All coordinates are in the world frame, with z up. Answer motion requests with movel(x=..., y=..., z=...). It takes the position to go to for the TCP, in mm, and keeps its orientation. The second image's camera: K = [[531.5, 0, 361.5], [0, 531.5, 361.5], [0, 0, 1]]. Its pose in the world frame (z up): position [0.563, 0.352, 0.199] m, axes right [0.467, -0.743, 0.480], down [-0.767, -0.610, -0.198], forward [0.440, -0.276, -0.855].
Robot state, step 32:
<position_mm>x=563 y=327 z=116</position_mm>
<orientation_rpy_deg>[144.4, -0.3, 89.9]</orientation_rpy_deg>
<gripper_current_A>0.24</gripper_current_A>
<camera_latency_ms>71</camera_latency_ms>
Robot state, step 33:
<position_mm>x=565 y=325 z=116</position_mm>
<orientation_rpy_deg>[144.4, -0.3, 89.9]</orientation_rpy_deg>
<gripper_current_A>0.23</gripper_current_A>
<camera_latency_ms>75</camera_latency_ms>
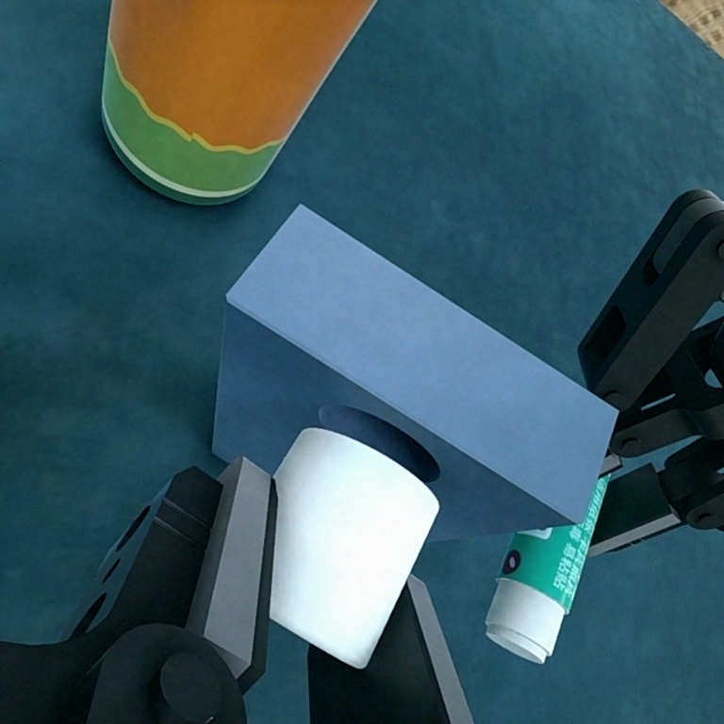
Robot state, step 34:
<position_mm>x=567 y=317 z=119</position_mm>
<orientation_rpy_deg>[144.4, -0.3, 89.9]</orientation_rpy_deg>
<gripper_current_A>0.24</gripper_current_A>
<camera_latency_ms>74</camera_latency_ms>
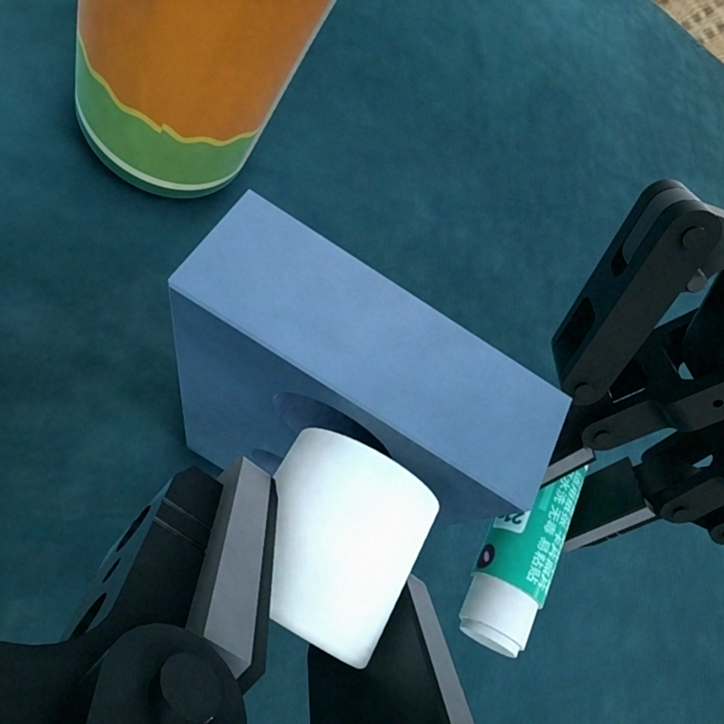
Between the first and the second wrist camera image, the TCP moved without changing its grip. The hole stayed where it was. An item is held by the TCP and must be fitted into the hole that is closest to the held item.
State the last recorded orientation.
[144.4, -0.3, 89.9]

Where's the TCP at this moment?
x=567 y=317 z=119

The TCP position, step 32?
x=563 y=327 z=116
